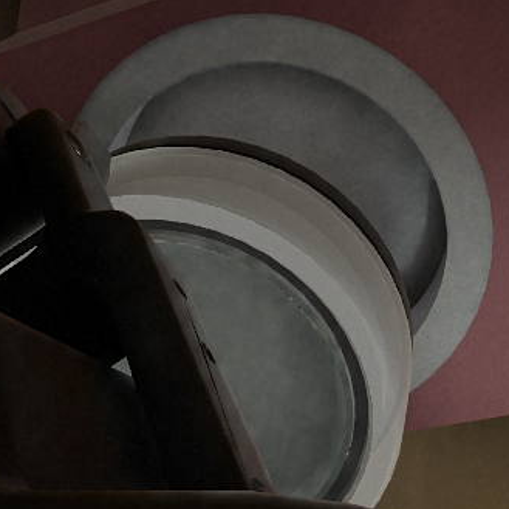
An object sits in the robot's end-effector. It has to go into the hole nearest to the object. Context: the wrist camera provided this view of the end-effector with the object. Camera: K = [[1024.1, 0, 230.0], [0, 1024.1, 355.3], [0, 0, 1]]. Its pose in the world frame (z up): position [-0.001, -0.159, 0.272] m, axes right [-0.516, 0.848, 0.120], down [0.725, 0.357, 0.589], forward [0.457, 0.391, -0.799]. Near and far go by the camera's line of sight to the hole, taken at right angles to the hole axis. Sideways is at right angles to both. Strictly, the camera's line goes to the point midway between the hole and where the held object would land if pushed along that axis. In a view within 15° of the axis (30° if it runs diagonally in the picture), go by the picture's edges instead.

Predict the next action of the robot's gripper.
Shift the object 2 mm to the right and 3 mm toward the viewer. Then slide it straight in.

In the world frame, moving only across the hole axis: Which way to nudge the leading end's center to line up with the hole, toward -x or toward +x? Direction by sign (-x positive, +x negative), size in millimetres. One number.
4

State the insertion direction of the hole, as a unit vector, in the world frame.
[-0.08, 0.34, -0.94]

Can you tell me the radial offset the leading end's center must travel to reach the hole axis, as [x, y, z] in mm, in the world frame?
[-3.6, 1.2, 0.7]

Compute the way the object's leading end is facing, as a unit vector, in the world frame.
[-0.08, 0.35, -0.93]
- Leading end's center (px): [211, 327]
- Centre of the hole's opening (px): [264, 242]
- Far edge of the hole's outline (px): [197, 374]

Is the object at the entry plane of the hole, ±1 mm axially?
No
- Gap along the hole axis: 33 mm
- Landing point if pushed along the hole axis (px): [249, 251]
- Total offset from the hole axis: 4 mm
